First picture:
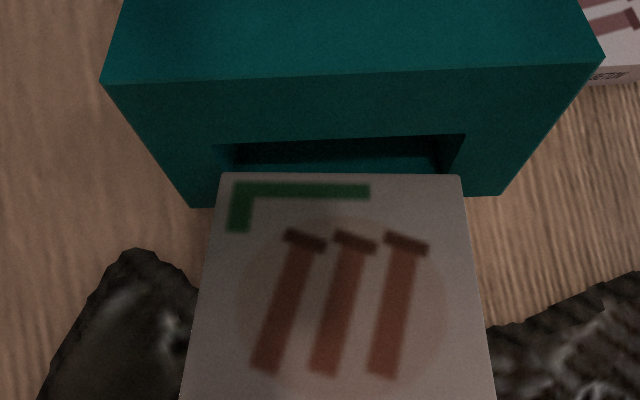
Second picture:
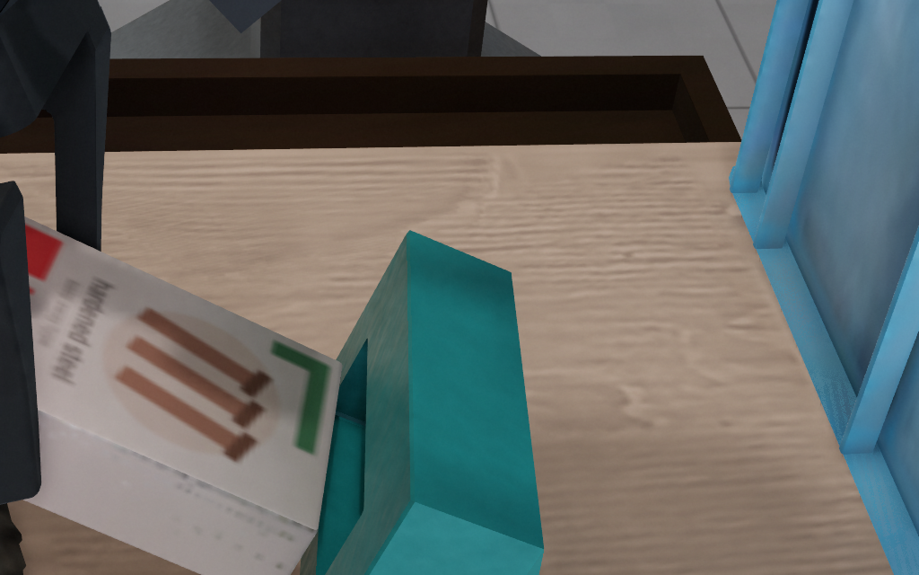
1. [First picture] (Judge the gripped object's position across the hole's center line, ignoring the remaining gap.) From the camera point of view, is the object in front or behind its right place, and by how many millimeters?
Behind, 8.9 mm

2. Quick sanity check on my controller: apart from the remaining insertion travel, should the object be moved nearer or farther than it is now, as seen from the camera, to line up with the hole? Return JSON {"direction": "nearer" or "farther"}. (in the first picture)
{"direction": "nearer"}

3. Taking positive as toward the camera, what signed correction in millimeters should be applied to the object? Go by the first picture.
+8.9 mm

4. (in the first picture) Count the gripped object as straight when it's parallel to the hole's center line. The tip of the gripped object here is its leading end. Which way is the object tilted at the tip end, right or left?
Right
